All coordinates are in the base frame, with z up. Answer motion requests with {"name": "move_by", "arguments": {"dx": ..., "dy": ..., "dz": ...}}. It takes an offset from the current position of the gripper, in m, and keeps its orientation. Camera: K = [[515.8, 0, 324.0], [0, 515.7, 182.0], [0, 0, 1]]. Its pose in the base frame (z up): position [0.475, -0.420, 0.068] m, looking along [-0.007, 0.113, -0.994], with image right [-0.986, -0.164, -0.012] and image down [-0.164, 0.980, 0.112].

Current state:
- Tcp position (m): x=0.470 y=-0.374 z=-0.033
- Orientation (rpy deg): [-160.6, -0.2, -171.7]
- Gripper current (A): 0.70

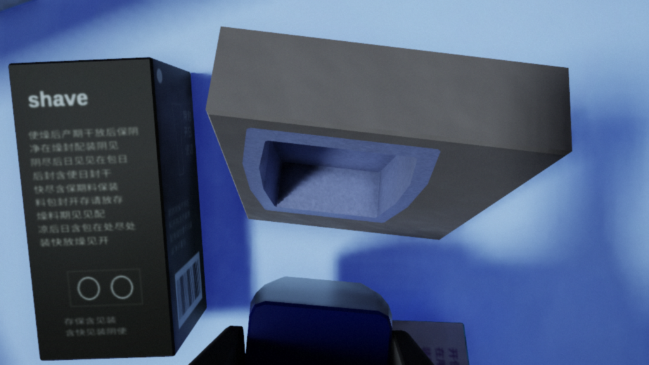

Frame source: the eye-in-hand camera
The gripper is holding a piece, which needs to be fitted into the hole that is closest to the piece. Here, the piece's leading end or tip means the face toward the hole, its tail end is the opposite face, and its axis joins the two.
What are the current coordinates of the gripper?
x=0.470 y=-0.374 z=-0.033
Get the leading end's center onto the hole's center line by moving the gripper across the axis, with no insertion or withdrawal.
{"name": "move_by", "arguments": {"dx": 0.000, "dy": -0.001, "dz": 0.002}}
